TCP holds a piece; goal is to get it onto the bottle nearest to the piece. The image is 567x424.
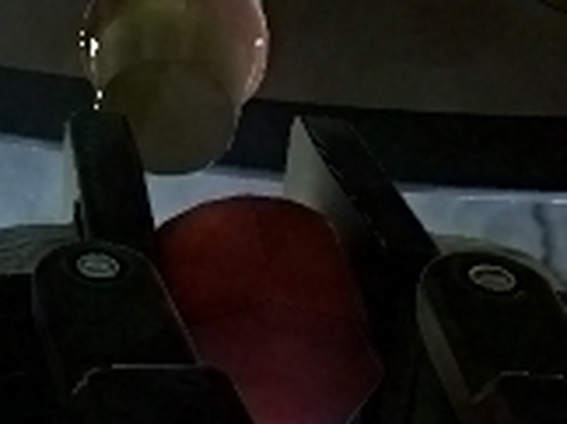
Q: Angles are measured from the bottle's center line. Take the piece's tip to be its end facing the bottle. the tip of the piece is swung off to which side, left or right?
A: left
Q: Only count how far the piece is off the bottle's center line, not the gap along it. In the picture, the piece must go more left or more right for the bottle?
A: More left
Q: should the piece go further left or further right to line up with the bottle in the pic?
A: further left
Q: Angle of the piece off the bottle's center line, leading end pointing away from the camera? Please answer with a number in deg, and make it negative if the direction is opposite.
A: -8
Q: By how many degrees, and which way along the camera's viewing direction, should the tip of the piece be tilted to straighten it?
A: 8° away from the camera
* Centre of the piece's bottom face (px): (240,273)
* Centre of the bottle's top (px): (165,119)
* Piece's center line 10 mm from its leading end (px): (256,344)
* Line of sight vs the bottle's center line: 32°
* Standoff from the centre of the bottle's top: 30 mm
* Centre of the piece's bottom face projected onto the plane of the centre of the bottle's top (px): (242,127)
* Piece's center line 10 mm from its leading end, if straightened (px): (239,334)
